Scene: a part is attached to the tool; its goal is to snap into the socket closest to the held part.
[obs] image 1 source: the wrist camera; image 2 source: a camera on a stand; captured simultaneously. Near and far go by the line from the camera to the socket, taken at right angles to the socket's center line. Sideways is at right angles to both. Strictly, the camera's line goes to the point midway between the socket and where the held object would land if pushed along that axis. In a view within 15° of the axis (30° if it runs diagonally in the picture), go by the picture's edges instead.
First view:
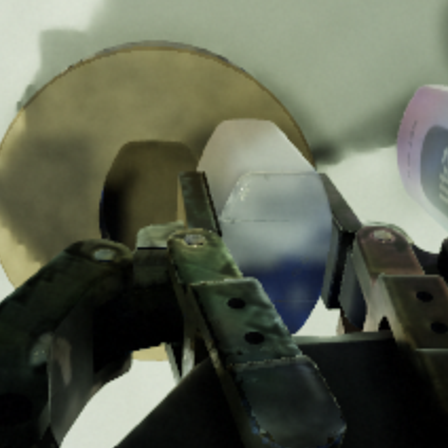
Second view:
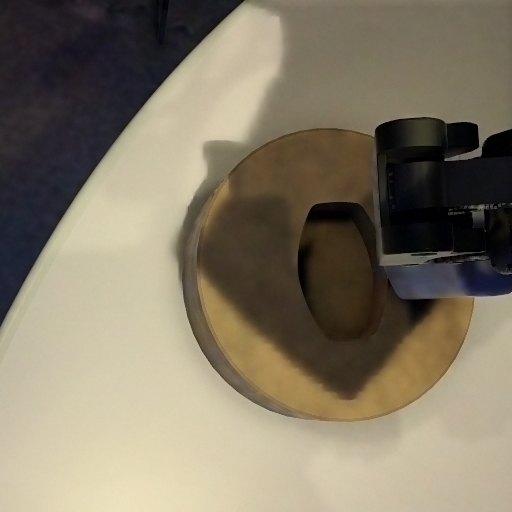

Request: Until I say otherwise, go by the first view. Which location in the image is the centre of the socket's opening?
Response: (153, 218)

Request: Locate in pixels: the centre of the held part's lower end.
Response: (242, 192)

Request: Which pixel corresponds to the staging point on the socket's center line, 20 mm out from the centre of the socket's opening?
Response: (152, 243)

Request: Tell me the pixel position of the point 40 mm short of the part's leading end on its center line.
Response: (271, 260)

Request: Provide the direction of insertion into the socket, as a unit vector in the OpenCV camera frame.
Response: [0.04, -0.25, 0.97]

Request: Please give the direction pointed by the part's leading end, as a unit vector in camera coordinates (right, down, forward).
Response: [-0.02, -0.35, 0.94]

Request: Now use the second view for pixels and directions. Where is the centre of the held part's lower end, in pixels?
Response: (413, 235)

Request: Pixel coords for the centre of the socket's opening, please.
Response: (343, 269)

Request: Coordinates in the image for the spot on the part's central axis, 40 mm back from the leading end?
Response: (481, 222)

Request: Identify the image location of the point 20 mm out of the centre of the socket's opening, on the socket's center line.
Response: (366, 259)

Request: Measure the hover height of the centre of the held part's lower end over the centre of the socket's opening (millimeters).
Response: 5.0 mm

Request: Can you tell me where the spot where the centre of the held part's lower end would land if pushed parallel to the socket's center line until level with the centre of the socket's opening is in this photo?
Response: (407, 238)

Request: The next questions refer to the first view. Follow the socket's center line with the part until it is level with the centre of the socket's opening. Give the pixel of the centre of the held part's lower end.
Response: (240, 187)

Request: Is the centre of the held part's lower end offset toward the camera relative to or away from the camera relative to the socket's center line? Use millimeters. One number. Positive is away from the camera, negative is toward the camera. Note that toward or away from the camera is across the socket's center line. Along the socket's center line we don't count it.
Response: -4.9

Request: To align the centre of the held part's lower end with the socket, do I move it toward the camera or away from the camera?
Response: Away

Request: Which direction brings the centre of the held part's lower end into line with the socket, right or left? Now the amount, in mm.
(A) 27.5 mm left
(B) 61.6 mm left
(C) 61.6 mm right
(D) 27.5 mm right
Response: A

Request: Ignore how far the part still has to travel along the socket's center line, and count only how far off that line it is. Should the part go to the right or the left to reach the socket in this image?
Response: The left

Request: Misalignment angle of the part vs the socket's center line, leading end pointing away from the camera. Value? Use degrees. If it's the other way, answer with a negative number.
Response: -7

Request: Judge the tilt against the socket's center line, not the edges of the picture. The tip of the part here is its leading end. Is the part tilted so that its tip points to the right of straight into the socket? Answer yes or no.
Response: no

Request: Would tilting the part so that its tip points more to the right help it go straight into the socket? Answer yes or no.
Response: yes

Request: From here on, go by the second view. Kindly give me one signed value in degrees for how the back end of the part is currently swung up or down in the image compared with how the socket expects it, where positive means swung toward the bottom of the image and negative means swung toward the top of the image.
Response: +7°

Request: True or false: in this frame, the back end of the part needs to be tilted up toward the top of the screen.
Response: True
